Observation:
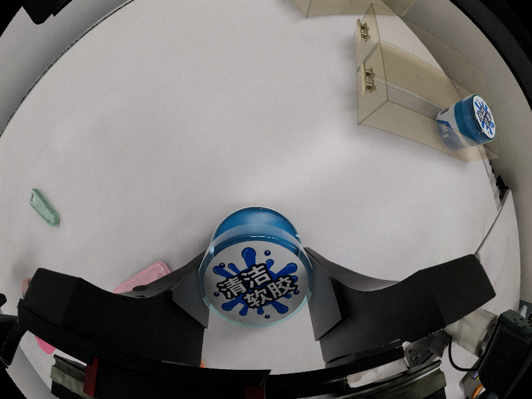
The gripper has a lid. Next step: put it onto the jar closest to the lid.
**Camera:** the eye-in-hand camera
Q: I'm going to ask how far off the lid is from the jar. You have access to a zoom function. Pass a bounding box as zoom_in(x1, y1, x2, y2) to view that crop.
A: zoom_in(140, 140, 370, 370)
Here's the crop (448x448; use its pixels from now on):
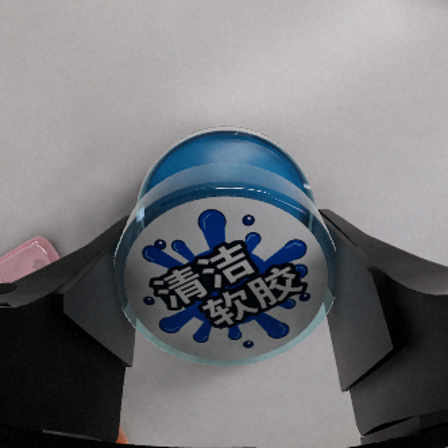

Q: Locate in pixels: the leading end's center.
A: (225, 260)

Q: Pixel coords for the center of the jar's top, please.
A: (226, 221)

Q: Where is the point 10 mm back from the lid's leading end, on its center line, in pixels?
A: (226, 278)

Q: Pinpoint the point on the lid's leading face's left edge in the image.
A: (123, 258)

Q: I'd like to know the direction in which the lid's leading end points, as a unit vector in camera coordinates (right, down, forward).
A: [-0.05, -0.21, 0.98]

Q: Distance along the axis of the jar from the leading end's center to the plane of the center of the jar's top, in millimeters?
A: Hard to tell when looking along the axis: probably 2 to 18 mm. A look from the side would settle it.

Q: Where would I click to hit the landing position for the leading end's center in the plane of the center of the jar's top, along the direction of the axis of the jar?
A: (225, 248)

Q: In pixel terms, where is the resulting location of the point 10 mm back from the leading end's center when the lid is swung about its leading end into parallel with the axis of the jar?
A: (225, 270)

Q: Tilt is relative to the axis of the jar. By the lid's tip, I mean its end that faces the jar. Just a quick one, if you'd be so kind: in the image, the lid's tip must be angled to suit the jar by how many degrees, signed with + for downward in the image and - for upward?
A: +14°

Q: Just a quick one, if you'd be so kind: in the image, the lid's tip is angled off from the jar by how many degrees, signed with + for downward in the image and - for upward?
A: -14°

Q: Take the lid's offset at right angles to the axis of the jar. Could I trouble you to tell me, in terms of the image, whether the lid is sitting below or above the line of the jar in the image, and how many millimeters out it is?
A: Below, 9.8 mm
